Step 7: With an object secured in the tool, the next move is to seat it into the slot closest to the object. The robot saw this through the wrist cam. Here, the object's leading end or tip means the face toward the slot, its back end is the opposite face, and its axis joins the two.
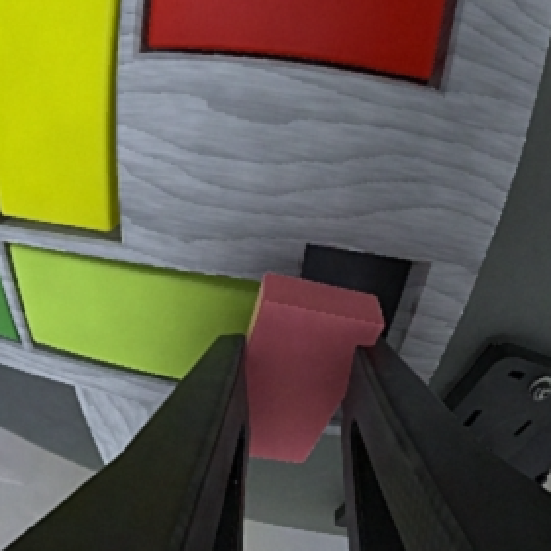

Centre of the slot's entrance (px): [341, 353]
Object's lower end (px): [287, 371]
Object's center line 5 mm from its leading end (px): [287, 391]
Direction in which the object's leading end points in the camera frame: [-0.02, -0.56, 0.83]
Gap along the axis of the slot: 5.3 mm
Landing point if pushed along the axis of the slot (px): [289, 352]
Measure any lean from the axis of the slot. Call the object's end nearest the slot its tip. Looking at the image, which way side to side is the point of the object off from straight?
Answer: Left
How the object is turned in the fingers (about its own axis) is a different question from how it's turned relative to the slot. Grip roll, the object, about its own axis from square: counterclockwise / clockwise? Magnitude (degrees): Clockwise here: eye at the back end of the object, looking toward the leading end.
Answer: Clockwise, 14 deg
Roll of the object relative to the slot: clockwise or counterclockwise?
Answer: Clockwise
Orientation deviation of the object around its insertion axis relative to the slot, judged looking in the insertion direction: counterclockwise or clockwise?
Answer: clockwise
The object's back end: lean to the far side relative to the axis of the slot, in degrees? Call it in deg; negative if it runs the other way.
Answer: 3
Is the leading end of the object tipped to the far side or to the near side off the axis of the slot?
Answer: Near side
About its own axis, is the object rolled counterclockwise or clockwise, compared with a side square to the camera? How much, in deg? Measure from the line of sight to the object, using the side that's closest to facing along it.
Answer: Clockwise, 16 deg
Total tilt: 6 deg
